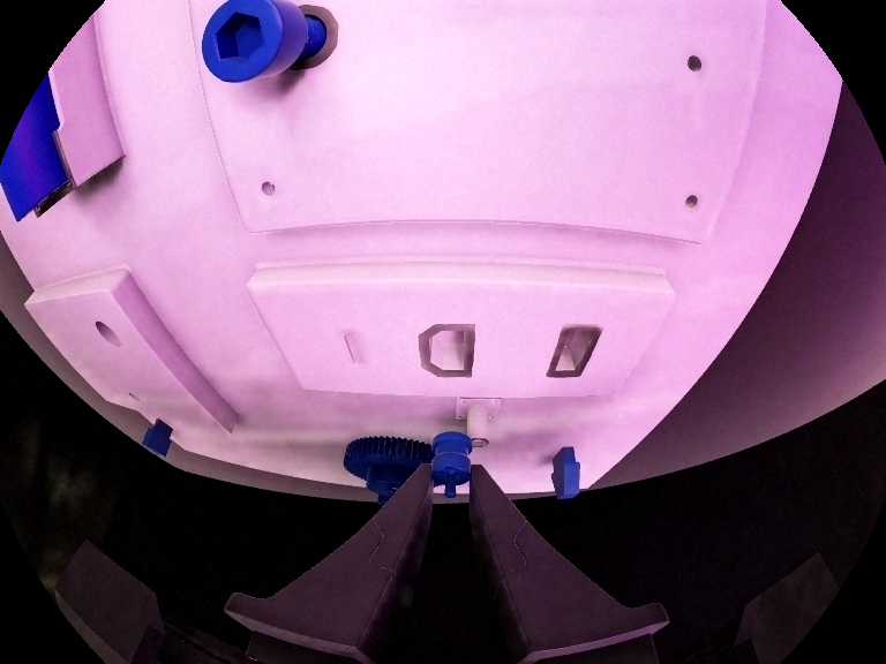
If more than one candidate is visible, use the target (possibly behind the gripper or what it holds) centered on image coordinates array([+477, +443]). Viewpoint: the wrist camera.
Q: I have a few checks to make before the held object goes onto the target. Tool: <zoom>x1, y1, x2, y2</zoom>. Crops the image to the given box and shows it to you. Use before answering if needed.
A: <zoom>390, 400, 510, 520</zoom>
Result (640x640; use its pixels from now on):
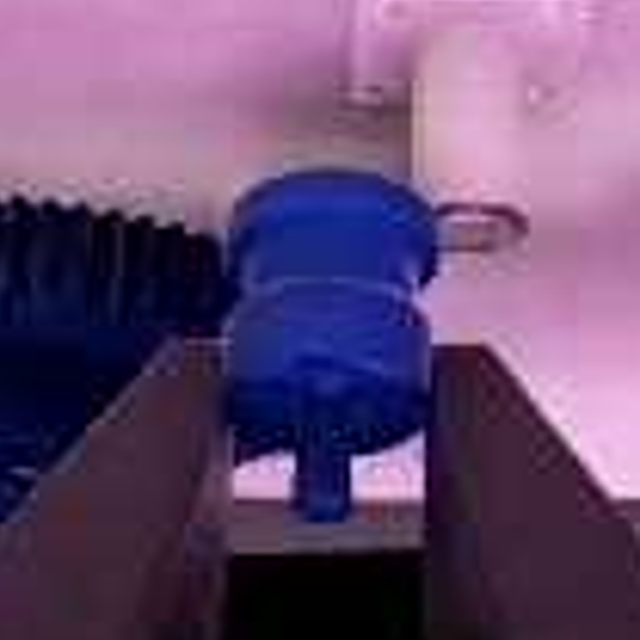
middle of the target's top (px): (469, 231)
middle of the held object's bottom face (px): (333, 224)
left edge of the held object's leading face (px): (225, 222)
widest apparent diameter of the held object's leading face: 215 px
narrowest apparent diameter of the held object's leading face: 120 px
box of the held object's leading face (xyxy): [225, 161, 440, 282]
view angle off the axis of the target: 66 degrees
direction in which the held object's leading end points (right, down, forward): [0.05, -0.57, 0.82]
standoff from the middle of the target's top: 2 mm
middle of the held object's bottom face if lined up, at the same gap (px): (469, 258)
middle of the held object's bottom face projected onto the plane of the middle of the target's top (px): (334, 196)

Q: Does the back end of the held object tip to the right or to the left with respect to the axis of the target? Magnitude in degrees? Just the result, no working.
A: 0 degrees

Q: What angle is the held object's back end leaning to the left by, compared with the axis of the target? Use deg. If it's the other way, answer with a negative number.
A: 0

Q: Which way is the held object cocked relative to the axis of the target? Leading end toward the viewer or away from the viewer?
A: away

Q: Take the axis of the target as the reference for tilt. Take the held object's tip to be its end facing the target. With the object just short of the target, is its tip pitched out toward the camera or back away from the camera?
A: Back away from the camera

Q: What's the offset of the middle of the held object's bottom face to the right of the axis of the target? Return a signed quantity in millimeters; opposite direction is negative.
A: -10

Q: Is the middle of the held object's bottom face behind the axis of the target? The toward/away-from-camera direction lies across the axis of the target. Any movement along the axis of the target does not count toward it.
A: no
